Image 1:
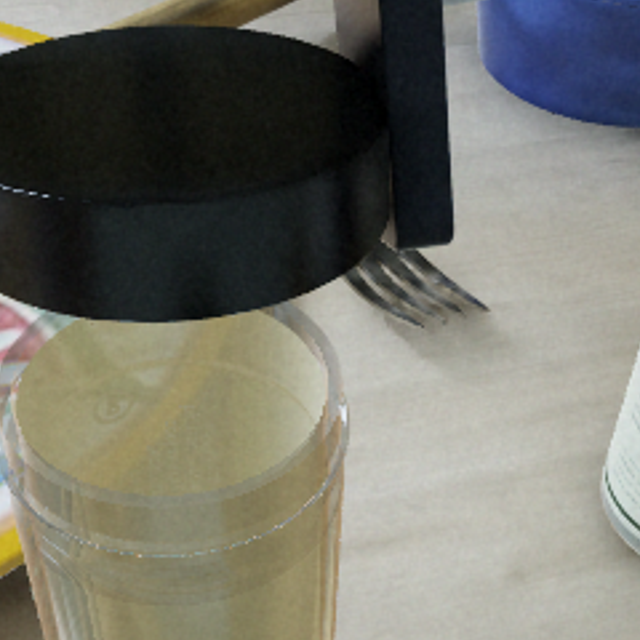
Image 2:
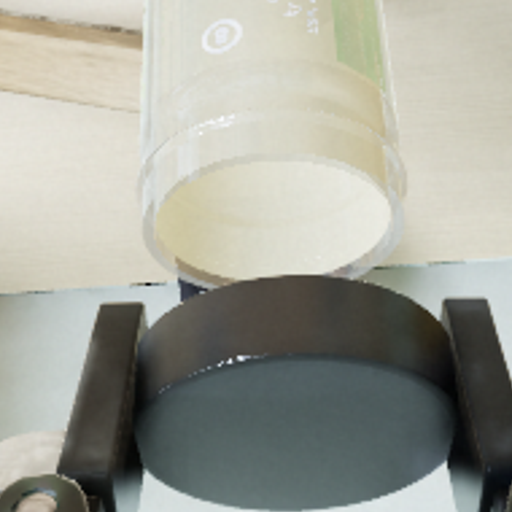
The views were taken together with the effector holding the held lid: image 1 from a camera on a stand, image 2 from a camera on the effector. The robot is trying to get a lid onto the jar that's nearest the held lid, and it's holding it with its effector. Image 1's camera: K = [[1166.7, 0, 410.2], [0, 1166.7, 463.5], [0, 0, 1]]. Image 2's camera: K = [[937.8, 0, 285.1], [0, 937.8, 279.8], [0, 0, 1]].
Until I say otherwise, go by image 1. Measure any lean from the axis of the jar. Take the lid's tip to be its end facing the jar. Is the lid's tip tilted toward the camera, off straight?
Yes.
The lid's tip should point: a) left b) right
a
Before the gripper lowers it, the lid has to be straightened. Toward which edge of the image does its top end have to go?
Right
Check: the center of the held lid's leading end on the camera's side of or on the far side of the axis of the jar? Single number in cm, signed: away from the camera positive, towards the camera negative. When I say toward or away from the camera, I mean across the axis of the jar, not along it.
0.08
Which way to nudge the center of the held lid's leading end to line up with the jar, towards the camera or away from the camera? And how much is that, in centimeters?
towards, 0.08 cm
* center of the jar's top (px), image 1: [172, 379]
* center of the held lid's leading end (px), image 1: [174, 208]
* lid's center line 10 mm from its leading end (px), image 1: [165, 126]
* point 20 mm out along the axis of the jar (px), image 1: [161, 257]
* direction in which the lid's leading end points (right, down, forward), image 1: [-0.03, 0.77, 0.63]
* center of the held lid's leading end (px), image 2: [293, 371]
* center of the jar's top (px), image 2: [273, 233]
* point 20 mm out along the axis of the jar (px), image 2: [278, 337]
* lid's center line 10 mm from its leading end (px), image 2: [295, 427]
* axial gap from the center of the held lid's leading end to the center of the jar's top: 2.64 cm
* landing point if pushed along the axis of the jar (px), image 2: [285, 231]
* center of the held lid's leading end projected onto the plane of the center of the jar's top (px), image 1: [187, 374]
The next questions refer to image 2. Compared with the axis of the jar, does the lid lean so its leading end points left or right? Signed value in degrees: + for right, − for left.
1
